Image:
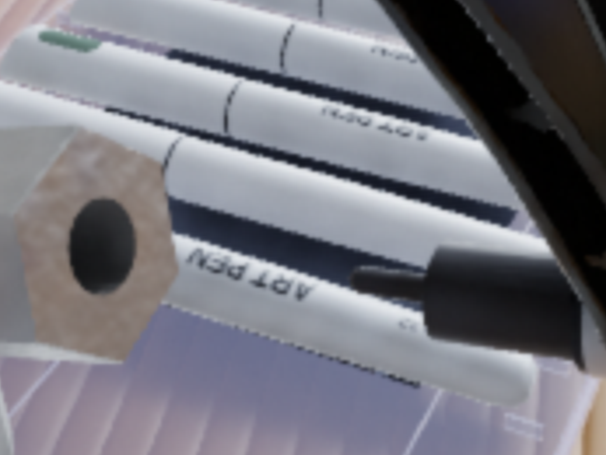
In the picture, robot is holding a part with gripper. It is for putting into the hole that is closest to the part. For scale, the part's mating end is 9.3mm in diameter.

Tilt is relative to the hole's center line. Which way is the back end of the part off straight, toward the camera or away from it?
Away from the camera, by 4°.

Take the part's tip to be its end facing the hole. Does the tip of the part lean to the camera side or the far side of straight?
It leans to the camera side, by 4°.

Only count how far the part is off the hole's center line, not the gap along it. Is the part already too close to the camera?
Yes

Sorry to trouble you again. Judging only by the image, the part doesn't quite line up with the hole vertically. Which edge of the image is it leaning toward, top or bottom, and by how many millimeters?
Bottom, 3 mm

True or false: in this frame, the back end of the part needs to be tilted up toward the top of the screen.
True
